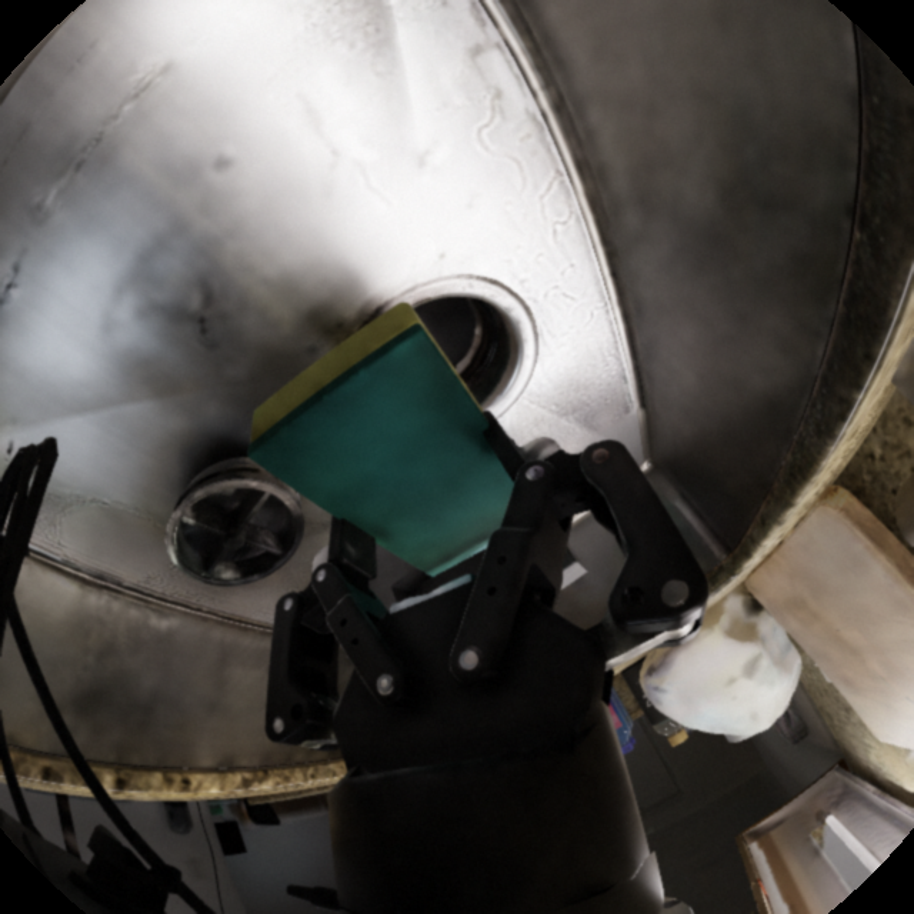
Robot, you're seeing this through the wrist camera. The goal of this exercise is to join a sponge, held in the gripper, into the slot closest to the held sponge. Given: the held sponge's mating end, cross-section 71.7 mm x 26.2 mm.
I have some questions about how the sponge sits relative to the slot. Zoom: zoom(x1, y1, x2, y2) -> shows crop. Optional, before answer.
zoom(130, 190, 610, 670)
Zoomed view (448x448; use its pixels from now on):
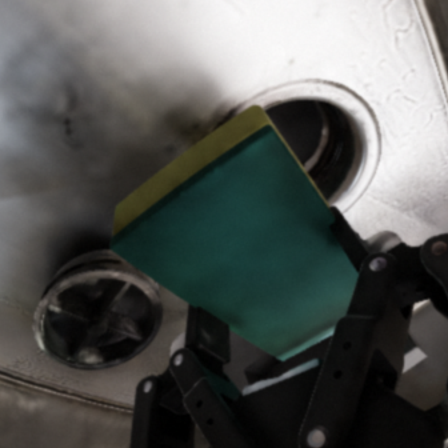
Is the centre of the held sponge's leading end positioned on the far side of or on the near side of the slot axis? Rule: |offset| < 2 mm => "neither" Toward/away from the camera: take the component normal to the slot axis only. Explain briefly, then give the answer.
Leading end at [327, 316], slot at [293, 358]
Gap along the axis ≈ 6.4 mm
Pushed straight in, it lands at [332, 319]
Its miss has a component of 15.7 px to the near side
Scale that way ≈ 1.42 px/mm
Offset = 15.7 / 1.42 = 11.1 mm
Answer: near side
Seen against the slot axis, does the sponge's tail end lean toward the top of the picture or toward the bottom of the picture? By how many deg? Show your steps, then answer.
Leading end at [327, 316]
50 mm back along its center line: [286, 276]
If it were straight, that would be at [283, 285]
The difference has a component of 9.9 px toward the top of the picture
At about 2.08 px/mm, that's 9.9 / 2.08 = 4.8 mm
Its tail end leans asin(4.8 / 50) = 6° that way, so its leading end points toward the bottom of the picture
Answer: 6 degrees up
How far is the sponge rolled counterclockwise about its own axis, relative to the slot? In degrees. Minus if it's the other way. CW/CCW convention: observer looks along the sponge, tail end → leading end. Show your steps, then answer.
Across its leading end, its midline runs from [277, 344] to [381, 285]
Matched to the slot, that would run from [278, 347] to [379, 282]
So it's rolled about 4° clockwise
Answer: -4
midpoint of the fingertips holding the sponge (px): [269, 248]
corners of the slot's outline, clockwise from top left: [243, 369], [332, 308], [352, 343], [256, 405]
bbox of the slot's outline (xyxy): [243, 308, 352, 405]
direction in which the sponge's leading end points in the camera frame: [0.45, 0.52, 0.73]
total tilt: 6 degrees
